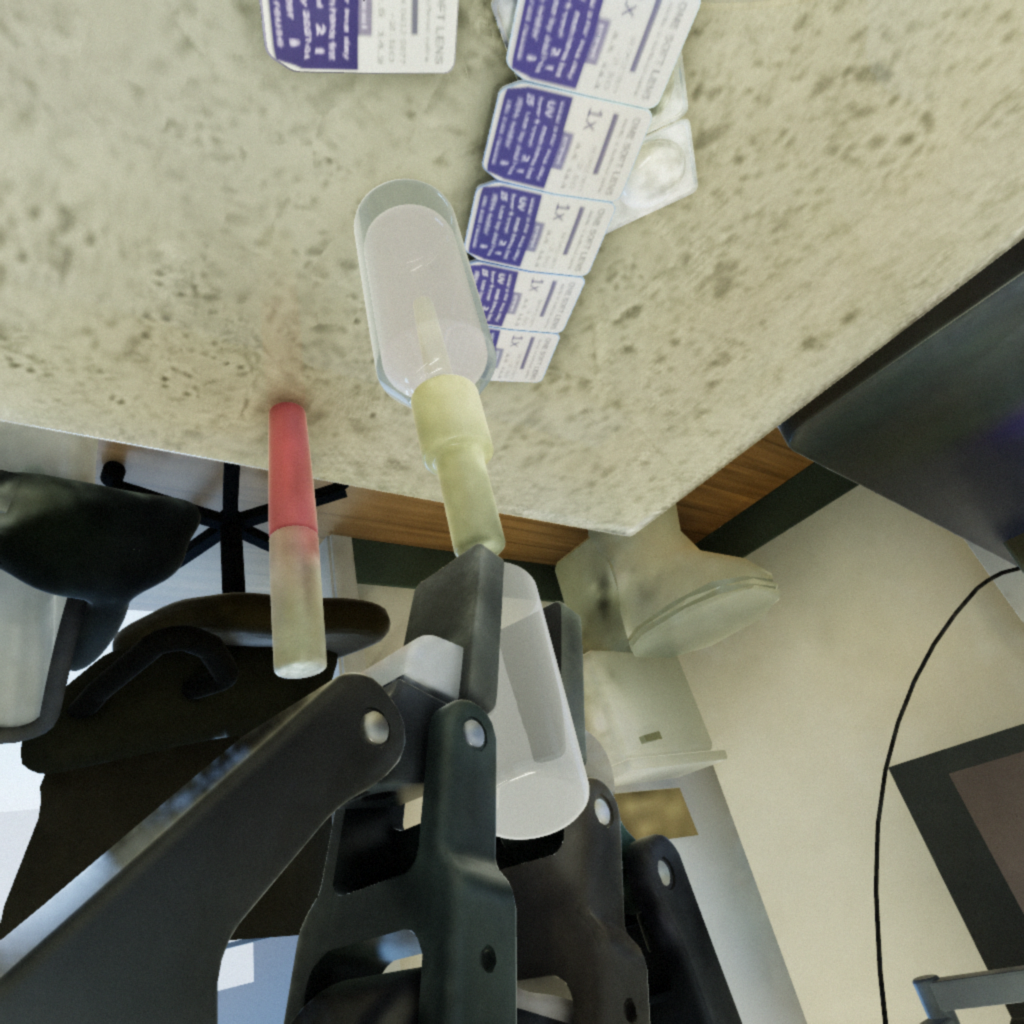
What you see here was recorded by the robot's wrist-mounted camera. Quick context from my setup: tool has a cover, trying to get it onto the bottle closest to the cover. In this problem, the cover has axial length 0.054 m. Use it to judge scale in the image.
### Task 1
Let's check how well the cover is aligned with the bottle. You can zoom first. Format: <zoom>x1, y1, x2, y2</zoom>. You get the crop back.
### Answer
<zoom>330, 490, 620, 780</zoom>
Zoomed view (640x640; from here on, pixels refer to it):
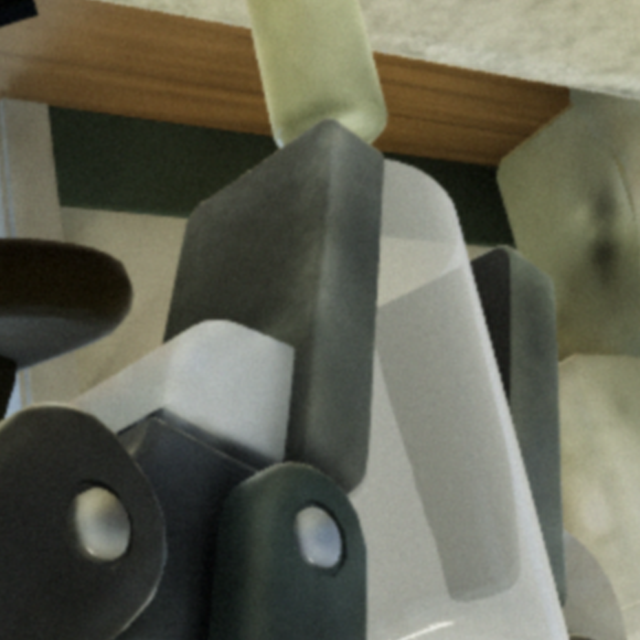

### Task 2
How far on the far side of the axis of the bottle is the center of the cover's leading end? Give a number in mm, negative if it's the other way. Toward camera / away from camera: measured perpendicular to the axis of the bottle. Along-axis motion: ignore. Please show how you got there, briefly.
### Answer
Leading end at x=358, y=238, bottle at x=333, y=134
Gap along the axis ≈ 9.2 mm
Pushed straight on, it lands at x=340, y=161
Its miss has a component of 27.9 px farther from the camera
Scale that way ≈ 4.39 px/mm
Offset = 27.9 / 4.39 = 6.4 mm
Answer: 6.4

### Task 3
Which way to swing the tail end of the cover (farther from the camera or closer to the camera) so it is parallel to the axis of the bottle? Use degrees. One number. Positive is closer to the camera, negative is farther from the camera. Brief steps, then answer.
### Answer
If it were straight, the cover would be seen about 66° from end-on
It's seen about 40° from end-on
Its tail end leans 66 - 40 = 26° closer to the camera, so its leading end points farther from the camera
Answer: -26

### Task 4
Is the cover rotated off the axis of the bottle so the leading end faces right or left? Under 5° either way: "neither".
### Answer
neither
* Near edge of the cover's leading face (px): x=341, y=158
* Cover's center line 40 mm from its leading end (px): x=411, y=550
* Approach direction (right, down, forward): [-0.22, -0.83, 0.51]
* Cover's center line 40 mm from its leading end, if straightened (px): x=448, y=633
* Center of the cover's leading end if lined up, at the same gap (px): x=351, y=213
